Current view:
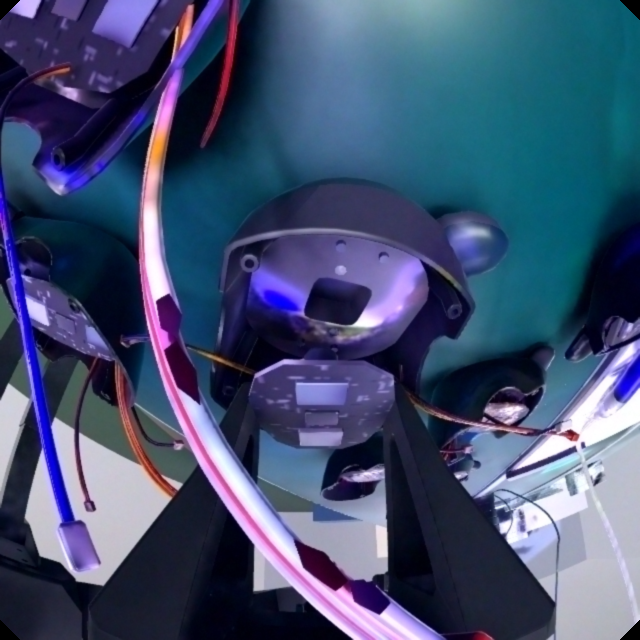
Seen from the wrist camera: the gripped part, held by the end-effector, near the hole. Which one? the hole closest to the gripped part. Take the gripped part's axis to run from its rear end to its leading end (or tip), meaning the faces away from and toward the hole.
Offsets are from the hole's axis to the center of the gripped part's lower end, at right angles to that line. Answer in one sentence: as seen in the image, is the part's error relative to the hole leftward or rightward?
Its error is leftward.
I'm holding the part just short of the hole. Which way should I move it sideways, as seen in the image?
Right.
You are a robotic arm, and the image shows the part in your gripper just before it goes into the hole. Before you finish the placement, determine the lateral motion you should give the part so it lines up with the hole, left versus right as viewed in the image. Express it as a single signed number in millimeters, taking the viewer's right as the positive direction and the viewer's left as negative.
+6.2 mm
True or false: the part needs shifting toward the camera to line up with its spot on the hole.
True
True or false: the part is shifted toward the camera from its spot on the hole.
False
